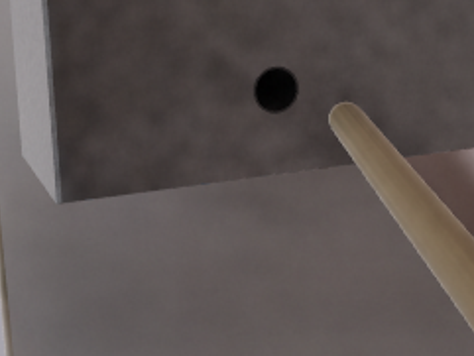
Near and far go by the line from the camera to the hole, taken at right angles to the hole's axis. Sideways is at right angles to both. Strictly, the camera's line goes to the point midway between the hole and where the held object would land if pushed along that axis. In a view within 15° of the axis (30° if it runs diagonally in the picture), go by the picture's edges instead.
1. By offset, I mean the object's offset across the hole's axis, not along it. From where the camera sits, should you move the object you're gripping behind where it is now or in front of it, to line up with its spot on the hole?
In front
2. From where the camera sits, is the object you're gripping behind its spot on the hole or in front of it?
Behind
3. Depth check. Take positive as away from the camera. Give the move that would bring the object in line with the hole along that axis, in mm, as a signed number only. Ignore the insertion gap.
-6
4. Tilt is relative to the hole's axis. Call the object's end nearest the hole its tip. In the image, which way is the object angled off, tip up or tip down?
Tip up
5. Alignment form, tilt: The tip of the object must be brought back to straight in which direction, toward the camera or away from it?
The tip must be brought back 5° toward the camera.
